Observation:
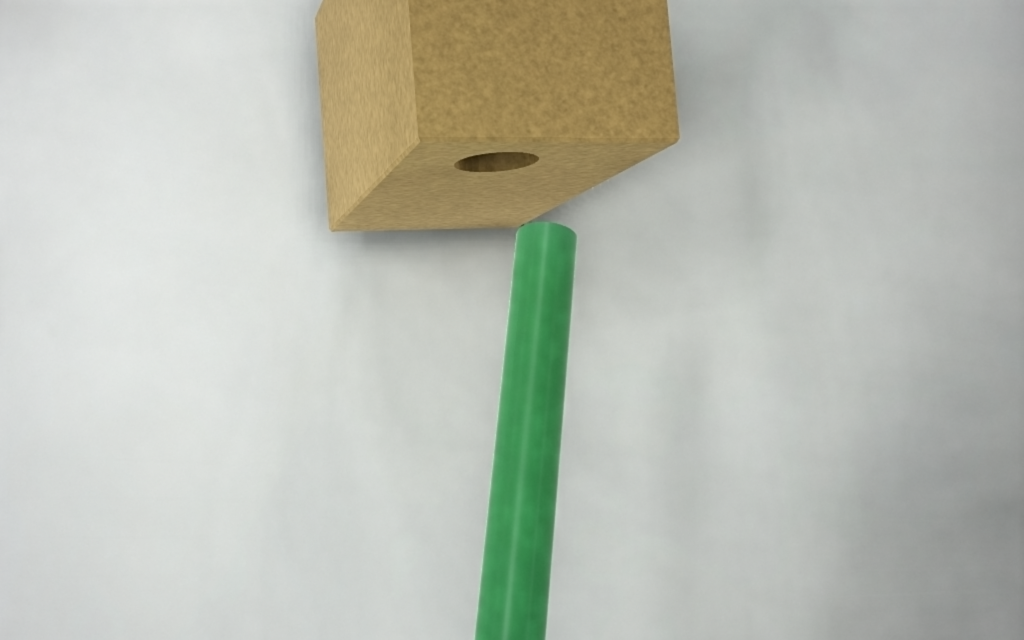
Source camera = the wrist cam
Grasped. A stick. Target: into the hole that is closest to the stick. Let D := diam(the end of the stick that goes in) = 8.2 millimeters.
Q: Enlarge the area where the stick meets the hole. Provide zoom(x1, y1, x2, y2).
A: zoom(250, 40, 670, 460)
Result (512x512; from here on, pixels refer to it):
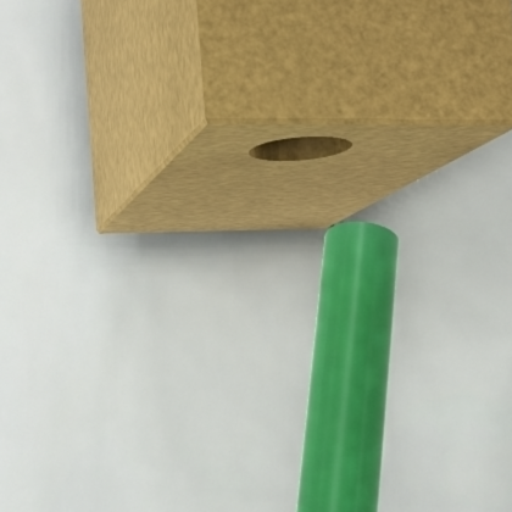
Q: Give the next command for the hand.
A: Tilt the stick's tail end 10° to the right and 19° away from the viewer, pivoting on its leading end. Shift the stick 6 mm to the left and 8 mm away from the viewer. Then slide it straight in.
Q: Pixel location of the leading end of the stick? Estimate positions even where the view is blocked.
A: [362, 239]
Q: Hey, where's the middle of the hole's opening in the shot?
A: [300, 149]
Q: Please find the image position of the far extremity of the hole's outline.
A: [302, 160]
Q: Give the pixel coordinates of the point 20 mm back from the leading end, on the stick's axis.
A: [344, 414]
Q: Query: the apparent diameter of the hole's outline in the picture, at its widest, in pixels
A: 104 px
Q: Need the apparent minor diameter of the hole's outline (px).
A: 23 px
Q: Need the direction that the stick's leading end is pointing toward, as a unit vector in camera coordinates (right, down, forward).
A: [0.10, -0.91, 0.39]
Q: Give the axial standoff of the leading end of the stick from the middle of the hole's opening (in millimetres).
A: 12 mm
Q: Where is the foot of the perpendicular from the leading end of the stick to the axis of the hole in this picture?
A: [308, 254]
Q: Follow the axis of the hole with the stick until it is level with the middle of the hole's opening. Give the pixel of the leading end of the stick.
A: [352, 129]
